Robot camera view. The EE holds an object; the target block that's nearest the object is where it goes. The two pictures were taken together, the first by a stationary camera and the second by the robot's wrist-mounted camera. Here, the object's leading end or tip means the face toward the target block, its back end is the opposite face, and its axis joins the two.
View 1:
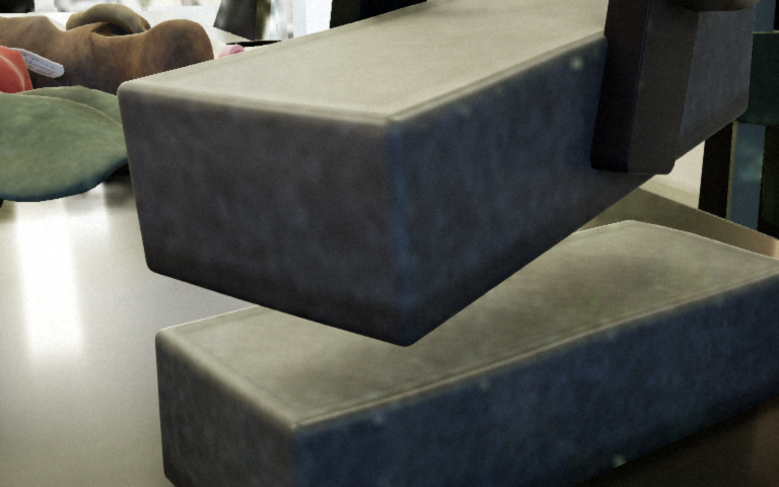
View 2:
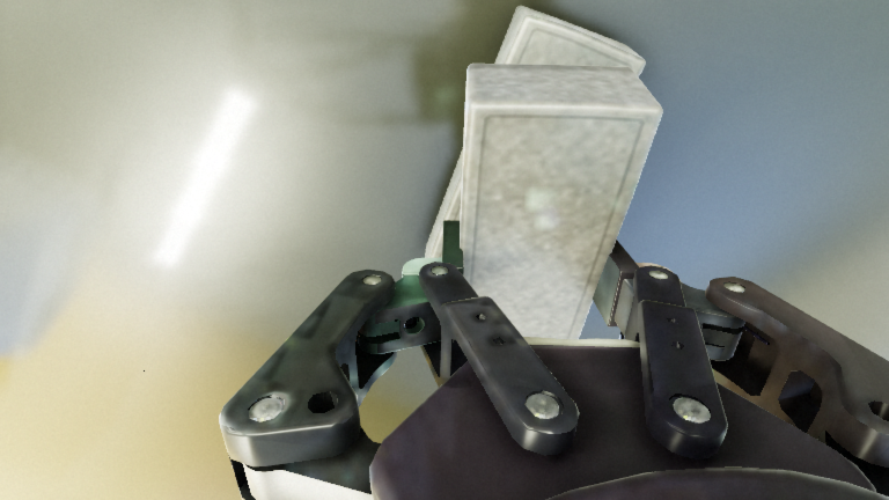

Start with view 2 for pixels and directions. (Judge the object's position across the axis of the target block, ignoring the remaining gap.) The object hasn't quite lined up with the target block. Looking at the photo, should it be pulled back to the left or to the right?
It should be pulled back to the right.
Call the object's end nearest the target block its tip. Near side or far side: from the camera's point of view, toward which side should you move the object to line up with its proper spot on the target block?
Near side
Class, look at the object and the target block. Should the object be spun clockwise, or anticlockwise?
clockwise
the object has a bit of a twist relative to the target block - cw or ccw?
ccw
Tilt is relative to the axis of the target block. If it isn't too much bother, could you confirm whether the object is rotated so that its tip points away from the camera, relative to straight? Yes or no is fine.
No
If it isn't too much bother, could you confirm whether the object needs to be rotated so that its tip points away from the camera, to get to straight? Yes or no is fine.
Yes
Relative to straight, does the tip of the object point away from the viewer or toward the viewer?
toward
